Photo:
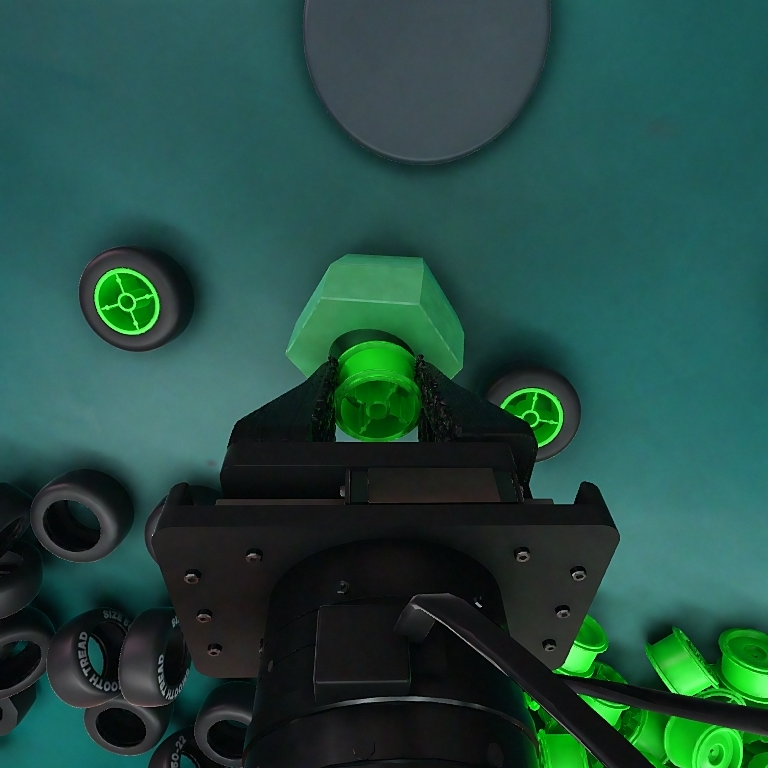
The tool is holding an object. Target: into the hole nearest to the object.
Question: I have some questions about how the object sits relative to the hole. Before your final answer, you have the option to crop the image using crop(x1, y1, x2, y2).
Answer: crop(270, 280, 470, 480)
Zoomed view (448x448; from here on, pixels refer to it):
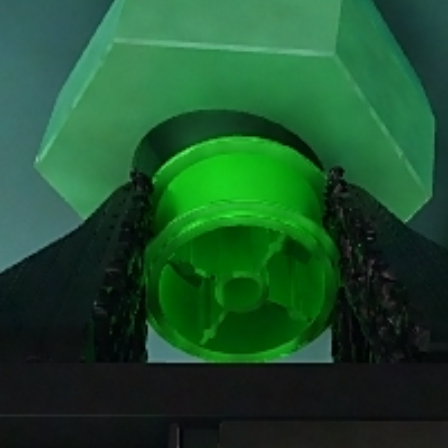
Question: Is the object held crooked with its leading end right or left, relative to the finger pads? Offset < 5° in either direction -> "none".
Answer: none
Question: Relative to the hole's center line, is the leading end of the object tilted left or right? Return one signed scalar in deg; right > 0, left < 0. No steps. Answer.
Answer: -8
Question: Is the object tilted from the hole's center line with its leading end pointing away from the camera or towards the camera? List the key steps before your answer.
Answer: Leading end at (238, 214)
20 mm back along its center line: (241, 285)
If it were straight, that would be at (221, 301)
The difference has a component of 16.3 px towards the camera
At about 3.83 px/mm, that's 16.3 / 3.83 = 4.3 mm
Its tail end leans asin(4.3 / 20) = 12° that way, so its leading end points away from the camera
So: away
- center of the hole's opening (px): (229, 183)
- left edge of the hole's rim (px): (131, 164)
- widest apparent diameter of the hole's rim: 198 px
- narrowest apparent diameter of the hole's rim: 137 px
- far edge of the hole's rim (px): (217, 247)
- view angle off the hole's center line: 46°
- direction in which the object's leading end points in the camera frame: [-0.04, -0.60, 0.80]
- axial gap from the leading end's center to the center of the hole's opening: 7.3 mm
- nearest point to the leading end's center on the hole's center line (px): (223, 212)
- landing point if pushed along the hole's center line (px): (243, 184)
